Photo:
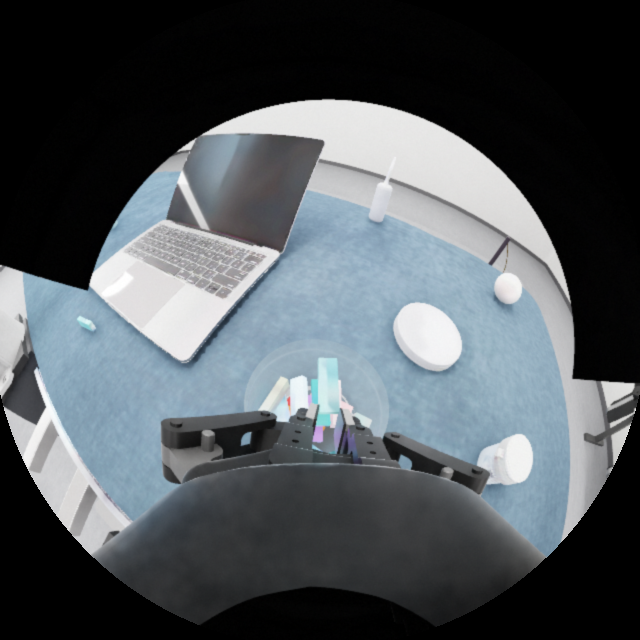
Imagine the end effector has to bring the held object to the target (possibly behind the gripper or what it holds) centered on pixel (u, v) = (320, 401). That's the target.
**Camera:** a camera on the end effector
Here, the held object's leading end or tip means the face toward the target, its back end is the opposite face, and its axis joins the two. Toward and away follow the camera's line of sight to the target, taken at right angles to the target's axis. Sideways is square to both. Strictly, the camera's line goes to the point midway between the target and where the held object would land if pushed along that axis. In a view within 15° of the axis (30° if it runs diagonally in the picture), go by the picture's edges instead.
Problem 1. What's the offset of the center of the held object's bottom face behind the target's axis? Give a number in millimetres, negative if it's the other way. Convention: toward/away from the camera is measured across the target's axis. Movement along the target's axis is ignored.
2

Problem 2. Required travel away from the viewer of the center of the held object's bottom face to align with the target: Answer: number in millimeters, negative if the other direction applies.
-2

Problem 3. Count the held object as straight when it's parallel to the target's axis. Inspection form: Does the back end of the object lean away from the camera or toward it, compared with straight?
The back end leans 6° toward the camera.

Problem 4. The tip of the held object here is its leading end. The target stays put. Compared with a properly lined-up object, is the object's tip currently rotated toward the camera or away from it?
The tip is rotated 6° away from the camera.

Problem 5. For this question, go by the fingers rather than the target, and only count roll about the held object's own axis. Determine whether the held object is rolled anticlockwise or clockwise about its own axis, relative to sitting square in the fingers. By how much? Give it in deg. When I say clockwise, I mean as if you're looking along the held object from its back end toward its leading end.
anticlockwise, 11°

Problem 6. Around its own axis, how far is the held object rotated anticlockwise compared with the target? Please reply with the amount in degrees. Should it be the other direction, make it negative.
-2

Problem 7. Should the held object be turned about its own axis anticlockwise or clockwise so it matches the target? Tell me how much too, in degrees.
anticlockwise, 2°
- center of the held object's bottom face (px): (327, 386)
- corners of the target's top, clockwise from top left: (311, 379), (327, 379), (331, 424), (313, 425)
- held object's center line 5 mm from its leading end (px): (328, 385)
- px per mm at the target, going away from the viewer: 1.1
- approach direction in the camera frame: [-0.14, 0.62, 0.77]
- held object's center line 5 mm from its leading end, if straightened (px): (328, 384)
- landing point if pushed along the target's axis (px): (321, 399)
